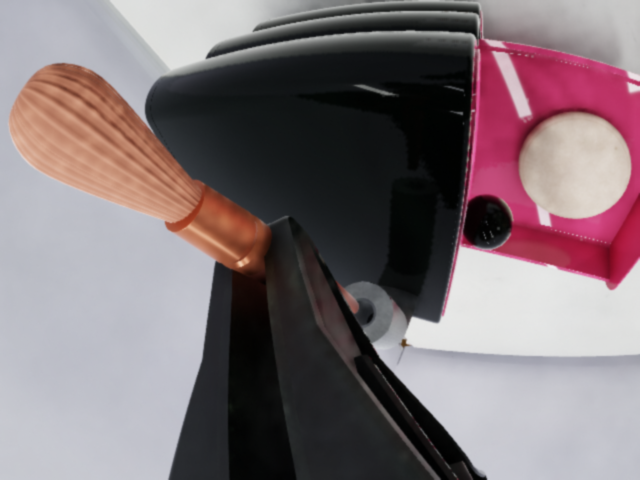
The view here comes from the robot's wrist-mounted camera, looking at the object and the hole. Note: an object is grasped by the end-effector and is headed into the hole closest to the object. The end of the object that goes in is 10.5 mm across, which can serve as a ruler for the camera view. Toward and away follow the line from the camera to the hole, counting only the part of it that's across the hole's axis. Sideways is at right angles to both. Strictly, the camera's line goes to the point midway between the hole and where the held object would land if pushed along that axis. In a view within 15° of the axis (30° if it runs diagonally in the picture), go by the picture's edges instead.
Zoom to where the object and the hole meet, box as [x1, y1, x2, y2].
[310, 270, 410, 370]
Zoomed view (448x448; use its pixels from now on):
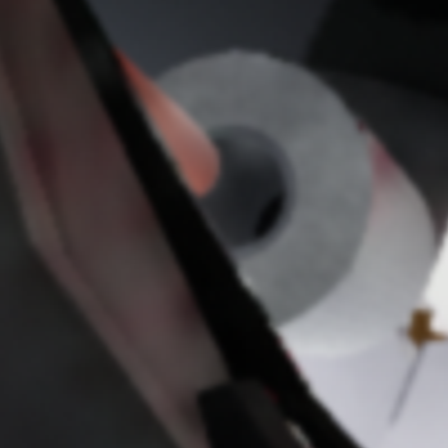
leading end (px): [190, 168]
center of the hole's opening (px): [228, 192]
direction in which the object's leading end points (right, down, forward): [0.38, 0.37, 0.85]
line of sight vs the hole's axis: 17 deg
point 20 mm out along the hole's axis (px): [171, 159]
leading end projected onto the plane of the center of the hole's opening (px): [216, 183]
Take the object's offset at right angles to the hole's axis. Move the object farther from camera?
No
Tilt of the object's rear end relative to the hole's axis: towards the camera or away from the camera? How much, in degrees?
Unclear from this view: probably between 20 deg towards and 15 deg away. A closer look or another angle would help.
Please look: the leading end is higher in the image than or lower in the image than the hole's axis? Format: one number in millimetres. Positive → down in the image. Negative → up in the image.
-0.2
